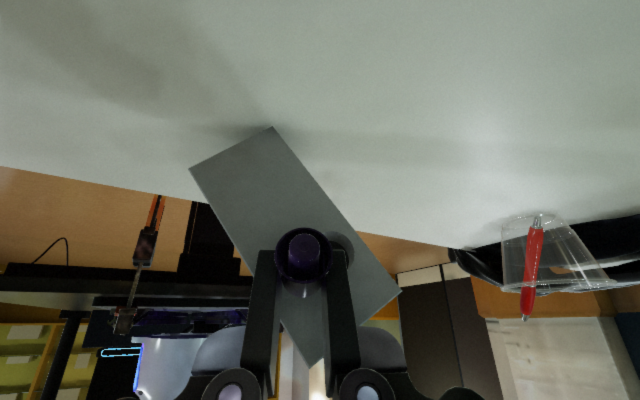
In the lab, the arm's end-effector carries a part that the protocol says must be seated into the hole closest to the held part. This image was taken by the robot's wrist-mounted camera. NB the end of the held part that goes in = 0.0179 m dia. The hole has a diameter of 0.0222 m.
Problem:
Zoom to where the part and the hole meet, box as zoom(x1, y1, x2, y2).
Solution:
zoom(210, 200, 410, 400)
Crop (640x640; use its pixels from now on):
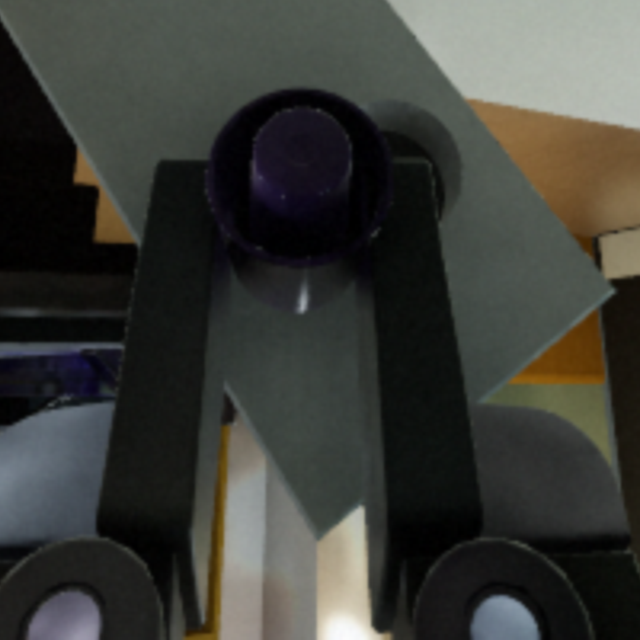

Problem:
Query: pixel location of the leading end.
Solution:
(297, 243)

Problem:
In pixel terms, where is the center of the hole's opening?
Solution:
(391, 168)

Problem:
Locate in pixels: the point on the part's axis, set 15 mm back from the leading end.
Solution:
(299, 201)

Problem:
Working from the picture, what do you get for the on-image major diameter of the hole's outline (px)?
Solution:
145

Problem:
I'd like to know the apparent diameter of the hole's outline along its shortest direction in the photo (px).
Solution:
139

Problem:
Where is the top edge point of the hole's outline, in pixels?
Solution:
(389, 99)

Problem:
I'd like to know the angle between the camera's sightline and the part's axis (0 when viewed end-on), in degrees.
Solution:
17

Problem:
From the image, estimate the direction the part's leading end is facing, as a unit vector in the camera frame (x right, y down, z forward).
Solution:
[-0.07, 0.53, 0.84]

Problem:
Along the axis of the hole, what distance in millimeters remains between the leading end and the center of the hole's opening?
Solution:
Can't tell exactly from nearly end-on: about 20 to 35 mm. A look from the side would settle it.

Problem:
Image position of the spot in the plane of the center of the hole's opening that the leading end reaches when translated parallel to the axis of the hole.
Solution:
(296, 269)

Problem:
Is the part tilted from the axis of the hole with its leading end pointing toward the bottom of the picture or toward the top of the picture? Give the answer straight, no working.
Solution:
Down

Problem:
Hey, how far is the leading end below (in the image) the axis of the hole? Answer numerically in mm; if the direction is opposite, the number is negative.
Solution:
+15.2

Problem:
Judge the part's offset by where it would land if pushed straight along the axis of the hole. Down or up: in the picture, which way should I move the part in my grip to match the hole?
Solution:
up

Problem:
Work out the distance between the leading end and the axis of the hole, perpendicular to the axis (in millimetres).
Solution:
20.8

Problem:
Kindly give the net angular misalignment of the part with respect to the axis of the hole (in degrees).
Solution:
8
